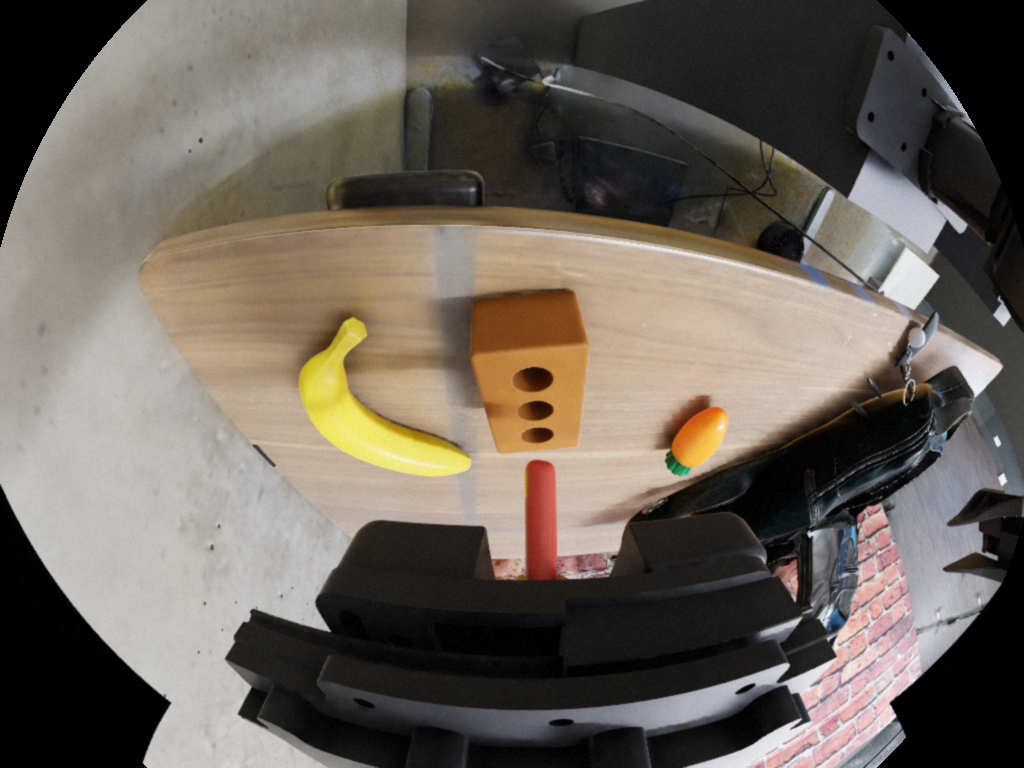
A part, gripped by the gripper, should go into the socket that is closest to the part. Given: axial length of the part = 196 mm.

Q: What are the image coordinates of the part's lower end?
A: (539,462)
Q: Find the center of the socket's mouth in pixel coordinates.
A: (535,411)
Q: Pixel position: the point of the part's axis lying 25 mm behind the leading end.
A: (536,510)
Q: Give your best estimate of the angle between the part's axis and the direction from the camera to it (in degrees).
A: 64
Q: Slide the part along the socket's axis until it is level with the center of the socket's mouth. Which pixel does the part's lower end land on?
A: (534,406)
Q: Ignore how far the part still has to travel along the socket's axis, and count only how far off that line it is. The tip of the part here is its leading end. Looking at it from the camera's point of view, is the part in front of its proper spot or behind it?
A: front
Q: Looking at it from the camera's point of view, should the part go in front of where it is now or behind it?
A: behind
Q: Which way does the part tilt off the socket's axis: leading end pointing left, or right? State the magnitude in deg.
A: 8° right
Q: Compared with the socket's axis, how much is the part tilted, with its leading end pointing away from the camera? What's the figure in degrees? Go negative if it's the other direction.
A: 1
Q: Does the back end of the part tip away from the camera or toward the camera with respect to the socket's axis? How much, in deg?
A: 1° toward
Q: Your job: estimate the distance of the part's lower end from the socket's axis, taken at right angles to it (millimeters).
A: 4.4
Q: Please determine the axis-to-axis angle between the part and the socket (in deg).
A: 8
